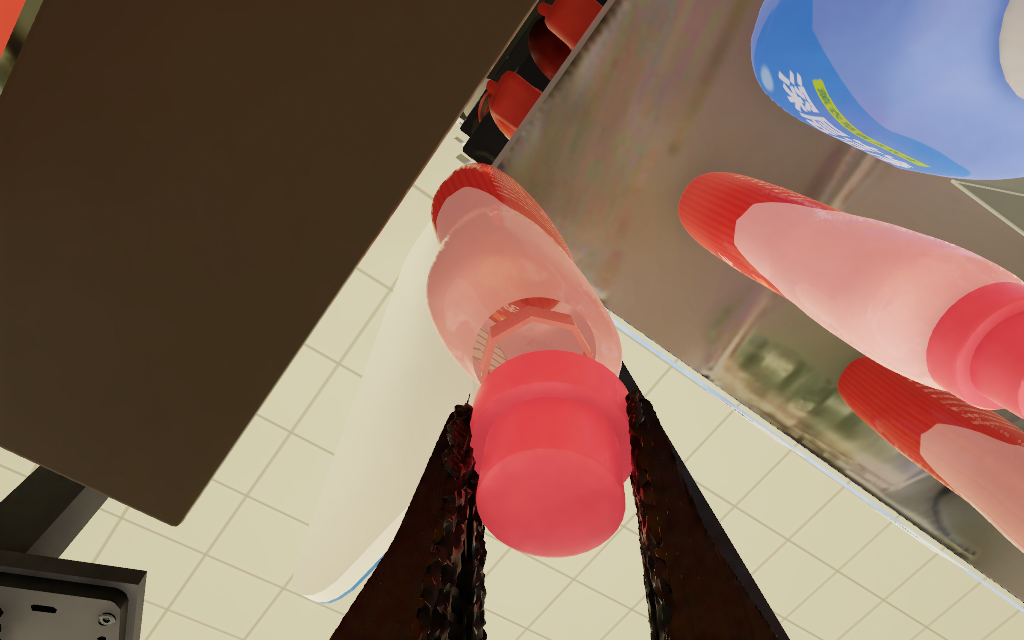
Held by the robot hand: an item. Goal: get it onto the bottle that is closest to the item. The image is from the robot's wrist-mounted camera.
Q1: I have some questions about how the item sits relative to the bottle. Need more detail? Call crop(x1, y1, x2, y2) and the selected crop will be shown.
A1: crop(380, 200, 740, 560)
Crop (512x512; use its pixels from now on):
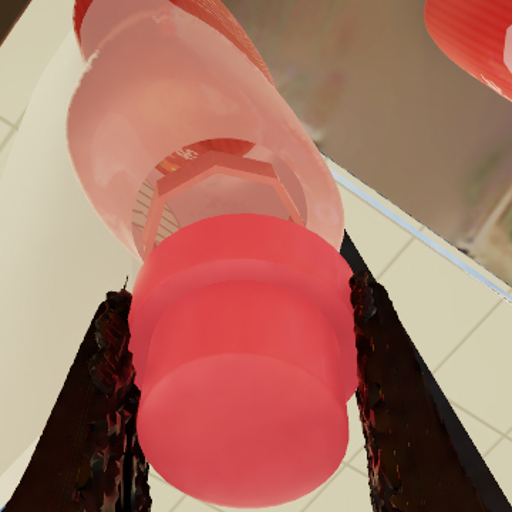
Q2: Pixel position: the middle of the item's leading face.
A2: [245, 312]
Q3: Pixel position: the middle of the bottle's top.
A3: [225, 240]
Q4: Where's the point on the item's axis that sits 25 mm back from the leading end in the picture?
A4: [242, 427]
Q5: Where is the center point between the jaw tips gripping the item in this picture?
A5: [243, 301]
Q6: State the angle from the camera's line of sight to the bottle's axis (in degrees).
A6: 28 degrees
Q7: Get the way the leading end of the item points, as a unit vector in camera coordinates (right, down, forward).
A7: [0.08, -0.46, 0.88]
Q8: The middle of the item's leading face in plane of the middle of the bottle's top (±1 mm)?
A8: No
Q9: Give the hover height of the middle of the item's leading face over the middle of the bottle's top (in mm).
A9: 26 mm
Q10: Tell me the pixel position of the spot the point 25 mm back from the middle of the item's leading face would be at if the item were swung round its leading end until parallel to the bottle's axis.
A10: [274, 413]
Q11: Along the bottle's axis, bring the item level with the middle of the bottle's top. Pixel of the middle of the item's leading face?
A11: [224, 240]
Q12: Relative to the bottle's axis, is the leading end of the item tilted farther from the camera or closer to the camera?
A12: Closer
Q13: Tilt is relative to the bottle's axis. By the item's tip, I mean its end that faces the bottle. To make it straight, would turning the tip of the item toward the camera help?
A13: No
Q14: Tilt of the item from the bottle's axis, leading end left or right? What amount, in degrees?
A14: Right, 11 degrees
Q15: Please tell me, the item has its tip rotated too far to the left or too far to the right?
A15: Too far to the right.
